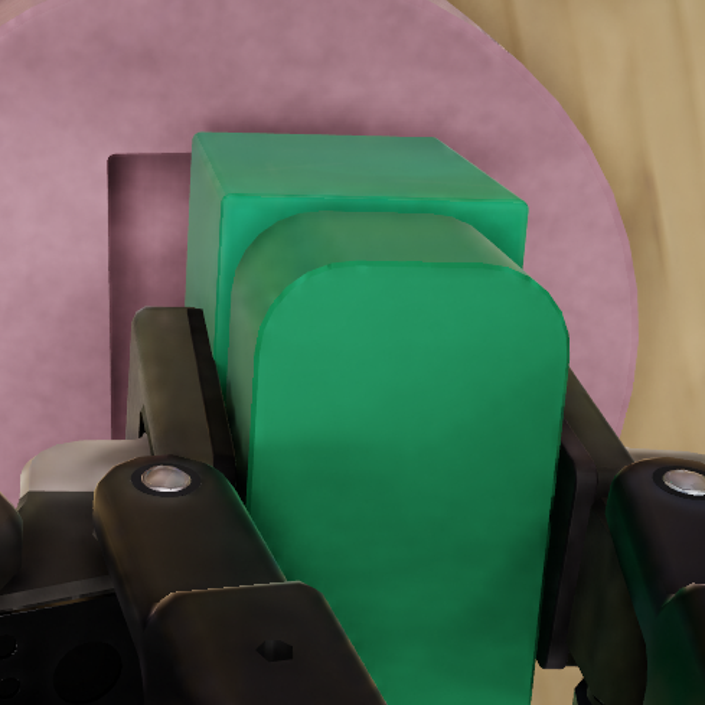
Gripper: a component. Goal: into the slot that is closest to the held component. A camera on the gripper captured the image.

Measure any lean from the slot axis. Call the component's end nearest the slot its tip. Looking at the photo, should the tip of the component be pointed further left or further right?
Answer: It should be pointed further right.
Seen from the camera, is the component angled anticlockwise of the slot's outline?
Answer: No
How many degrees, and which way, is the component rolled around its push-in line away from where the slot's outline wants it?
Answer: 2.6° clockwise.
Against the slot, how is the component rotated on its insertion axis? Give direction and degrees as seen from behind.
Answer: Clockwise 2.6°
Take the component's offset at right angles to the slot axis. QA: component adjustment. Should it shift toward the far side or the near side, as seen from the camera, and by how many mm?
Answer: Far side, 3 mm
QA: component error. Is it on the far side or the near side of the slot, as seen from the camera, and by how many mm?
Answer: Near side, 3 mm
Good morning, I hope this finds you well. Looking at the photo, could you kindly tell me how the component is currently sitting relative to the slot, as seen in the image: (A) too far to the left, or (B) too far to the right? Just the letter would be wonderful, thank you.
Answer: B
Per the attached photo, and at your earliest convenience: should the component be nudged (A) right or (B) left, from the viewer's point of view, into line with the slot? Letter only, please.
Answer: B
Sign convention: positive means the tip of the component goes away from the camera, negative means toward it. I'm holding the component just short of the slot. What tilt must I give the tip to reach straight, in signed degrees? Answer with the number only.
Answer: -5.5
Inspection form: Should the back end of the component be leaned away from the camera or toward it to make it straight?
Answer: The back end should be leaned 5.5° away from the camera.
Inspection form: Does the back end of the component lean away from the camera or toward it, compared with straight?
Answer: The back end leans 5.5° toward the camera.
